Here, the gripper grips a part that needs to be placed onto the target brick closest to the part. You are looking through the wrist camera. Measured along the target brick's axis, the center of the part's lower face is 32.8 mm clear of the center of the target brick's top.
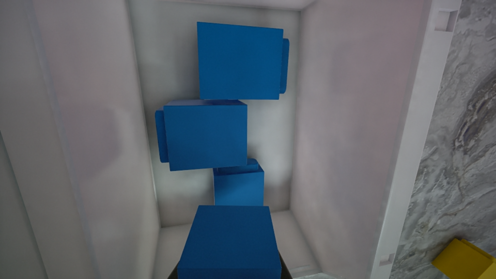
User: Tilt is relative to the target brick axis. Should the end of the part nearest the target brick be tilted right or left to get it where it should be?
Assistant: left

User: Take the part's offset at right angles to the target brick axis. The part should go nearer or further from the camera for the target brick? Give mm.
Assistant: Further, 3 mm.

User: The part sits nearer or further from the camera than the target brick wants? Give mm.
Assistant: Nearer, 3 mm.

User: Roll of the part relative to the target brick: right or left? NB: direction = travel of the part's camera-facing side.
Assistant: Right

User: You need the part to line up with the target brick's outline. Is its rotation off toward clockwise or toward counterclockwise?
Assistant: It's off toward clockwise.
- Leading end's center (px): [233, 239]
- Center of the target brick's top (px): [240, 201]
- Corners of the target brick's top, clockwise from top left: [213, 175], [264, 171], [263, 223], [215, 230]
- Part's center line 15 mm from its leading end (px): [231, 267]
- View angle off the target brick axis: 34°
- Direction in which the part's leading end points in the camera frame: [-0.03, -0.29, 0.96]
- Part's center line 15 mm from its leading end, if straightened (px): [238, 266]
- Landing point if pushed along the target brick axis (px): [225, 201]
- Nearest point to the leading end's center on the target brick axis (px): [251, 238]
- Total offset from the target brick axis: 9 mm
